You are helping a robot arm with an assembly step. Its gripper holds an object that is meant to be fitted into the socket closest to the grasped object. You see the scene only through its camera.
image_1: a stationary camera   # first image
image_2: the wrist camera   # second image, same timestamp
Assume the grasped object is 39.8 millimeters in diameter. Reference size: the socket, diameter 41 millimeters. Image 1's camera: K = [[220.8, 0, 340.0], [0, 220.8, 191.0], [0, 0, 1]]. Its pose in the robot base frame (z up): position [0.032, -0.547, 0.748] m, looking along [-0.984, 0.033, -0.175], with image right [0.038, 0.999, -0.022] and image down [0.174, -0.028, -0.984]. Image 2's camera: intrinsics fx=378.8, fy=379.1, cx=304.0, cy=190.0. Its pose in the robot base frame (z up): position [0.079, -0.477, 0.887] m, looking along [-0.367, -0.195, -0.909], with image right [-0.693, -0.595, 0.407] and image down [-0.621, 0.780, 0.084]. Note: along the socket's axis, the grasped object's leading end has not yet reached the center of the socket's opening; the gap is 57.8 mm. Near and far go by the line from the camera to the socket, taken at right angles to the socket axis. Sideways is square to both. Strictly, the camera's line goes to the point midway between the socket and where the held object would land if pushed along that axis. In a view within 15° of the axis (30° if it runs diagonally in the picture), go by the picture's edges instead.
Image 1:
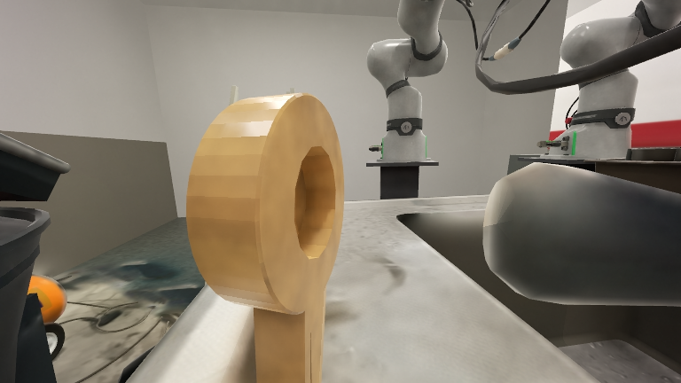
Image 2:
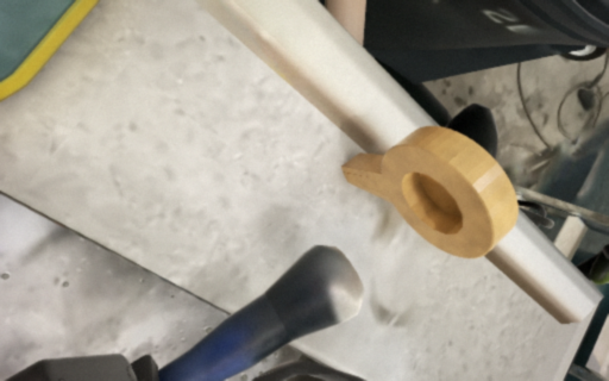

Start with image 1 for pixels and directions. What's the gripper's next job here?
Tilt the object's back end 6 degrees toward the top of the picture and 4 degrees away from the viewer, pivoting on its leading end. Shift the object 4.6 mm toward the top of the picture and 3.6 mm toward the viewer. Then slide it straight in.
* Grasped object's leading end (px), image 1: [496, 223]
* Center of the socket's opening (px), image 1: [320, 201]
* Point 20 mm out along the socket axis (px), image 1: [374, 203]
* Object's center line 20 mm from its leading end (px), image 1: [579, 235]
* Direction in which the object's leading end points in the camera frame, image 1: [-0.93, -0.12, 0.34]
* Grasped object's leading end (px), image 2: [347, 271]
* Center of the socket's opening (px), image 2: [430, 203]
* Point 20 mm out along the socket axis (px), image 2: [404, 225]
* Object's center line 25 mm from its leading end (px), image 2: [305, 297]
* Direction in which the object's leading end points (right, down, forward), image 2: [0.85, -0.47, 0.25]
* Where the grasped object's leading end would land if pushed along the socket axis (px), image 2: [425, 206]
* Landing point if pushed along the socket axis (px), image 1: [322, 214]
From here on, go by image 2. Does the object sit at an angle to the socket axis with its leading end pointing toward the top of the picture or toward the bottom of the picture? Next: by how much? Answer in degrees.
7 degrees down
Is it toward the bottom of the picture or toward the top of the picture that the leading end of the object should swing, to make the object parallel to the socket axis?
Up
